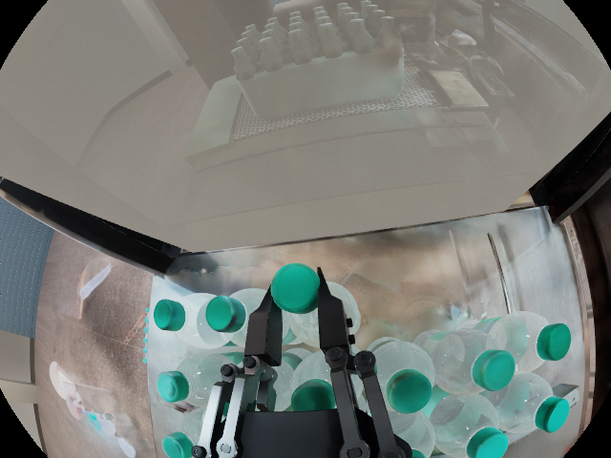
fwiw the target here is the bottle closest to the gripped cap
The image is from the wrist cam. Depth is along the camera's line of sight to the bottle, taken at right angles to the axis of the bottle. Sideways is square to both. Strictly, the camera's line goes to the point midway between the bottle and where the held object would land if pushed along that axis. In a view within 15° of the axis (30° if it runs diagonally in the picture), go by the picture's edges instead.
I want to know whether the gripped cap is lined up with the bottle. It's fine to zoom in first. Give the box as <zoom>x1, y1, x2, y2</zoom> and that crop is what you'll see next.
<zoom>240, 230, 350, 340</zoom>
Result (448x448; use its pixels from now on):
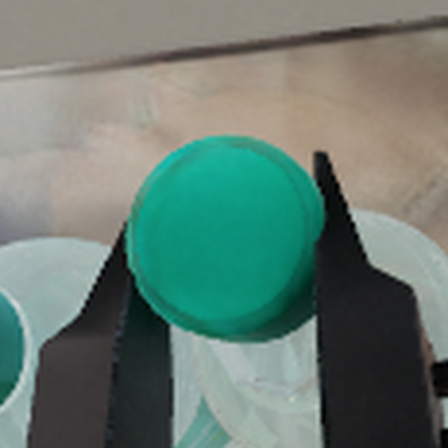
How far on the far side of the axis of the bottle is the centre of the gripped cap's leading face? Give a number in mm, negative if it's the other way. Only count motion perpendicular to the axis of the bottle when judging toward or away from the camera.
+5
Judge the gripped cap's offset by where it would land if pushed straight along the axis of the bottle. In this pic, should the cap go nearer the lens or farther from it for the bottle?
Nearer
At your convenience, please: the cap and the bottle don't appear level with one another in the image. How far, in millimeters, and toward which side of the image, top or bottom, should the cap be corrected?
Toward the bottom, 9 mm
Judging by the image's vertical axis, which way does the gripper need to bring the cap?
Down
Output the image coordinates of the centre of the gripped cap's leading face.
[249, 249]
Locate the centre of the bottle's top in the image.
[274, 323]
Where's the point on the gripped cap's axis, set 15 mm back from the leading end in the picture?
[223, 234]
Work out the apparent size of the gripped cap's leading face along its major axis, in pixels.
189 px
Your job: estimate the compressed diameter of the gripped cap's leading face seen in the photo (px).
180 px
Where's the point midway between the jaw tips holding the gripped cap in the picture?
[238, 174]
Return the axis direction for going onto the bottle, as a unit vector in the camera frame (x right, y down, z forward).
[0.24, 0.40, 0.88]
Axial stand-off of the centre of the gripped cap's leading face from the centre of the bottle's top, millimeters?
Unclear from nearly end-on: roughly 6 to 24 mm. A look from the side would settle it.
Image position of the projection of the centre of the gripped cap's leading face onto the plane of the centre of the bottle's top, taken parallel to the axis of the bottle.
[272, 263]
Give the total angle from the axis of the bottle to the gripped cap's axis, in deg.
1°
